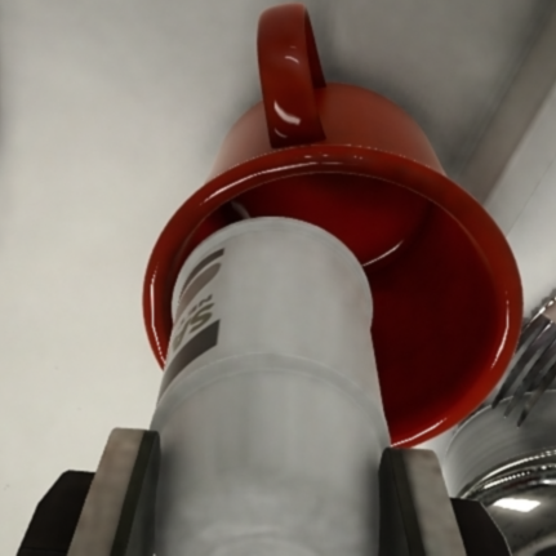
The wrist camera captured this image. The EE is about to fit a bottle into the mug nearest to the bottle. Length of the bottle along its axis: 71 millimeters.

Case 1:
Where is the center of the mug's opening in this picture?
(328, 327)
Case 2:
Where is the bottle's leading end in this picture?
(272, 307)
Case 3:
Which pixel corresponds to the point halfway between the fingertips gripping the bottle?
(267, 481)
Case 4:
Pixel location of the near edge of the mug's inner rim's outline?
(344, 173)
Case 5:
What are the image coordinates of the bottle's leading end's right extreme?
(370, 313)
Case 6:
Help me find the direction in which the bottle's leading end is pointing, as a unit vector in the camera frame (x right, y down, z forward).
[0.02, -0.31, 0.95]
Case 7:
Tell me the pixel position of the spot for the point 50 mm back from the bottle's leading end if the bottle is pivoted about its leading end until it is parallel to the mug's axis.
(244, 494)
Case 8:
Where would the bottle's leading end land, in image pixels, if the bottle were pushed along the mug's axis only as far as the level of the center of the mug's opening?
(273, 295)
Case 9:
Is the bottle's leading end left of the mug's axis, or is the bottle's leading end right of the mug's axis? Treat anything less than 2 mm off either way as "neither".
Left
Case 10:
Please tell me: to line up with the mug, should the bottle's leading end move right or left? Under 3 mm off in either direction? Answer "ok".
Right
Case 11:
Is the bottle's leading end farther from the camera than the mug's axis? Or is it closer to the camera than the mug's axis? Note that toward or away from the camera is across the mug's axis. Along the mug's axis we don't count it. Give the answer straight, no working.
Closer
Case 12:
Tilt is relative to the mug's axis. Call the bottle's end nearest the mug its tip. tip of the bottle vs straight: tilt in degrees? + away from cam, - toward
+7°
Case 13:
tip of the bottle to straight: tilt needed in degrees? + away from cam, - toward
-7°
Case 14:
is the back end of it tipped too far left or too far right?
right
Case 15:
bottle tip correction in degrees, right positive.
4
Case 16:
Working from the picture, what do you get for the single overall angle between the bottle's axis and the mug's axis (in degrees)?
8°
